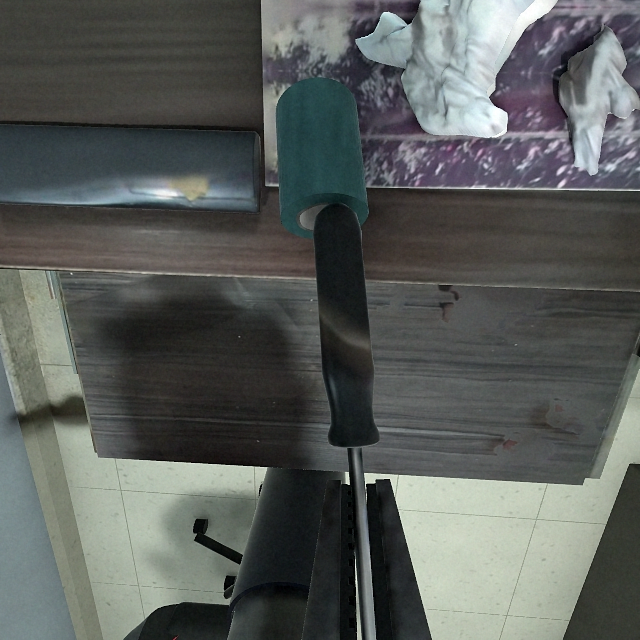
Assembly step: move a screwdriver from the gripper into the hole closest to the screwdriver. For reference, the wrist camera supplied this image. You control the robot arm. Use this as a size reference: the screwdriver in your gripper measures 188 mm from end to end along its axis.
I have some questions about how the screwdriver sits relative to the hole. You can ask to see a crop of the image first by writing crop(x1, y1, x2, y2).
crop(190, 130, 470, 410)
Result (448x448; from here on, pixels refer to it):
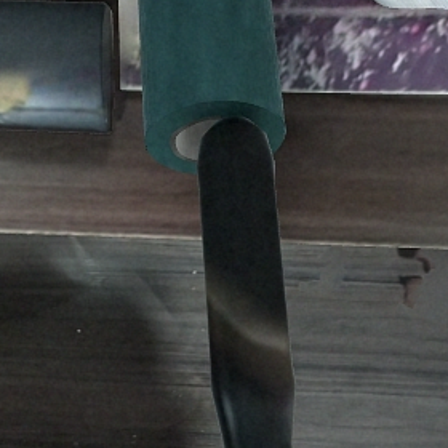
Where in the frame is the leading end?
[231, 122]
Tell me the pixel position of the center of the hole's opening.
[215, 142]
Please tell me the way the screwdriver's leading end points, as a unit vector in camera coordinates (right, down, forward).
[-0.07, -0.98, 0.19]
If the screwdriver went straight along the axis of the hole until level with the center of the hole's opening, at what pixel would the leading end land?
[231, 122]
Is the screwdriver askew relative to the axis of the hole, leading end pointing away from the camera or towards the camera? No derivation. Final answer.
towards
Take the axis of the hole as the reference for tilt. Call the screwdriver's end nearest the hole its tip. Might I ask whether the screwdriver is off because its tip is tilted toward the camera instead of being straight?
Yes
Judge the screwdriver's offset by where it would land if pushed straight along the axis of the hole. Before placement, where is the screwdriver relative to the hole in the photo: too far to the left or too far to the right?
It's too far to the right.
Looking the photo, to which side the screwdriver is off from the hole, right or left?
Right
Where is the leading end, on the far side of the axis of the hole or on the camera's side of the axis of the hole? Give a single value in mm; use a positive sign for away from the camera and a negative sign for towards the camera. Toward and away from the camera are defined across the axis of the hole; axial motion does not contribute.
-8.4
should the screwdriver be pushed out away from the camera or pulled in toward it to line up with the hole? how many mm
pushed out away from the camera, 8.4 mm
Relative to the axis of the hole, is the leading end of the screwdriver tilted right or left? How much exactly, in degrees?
0°
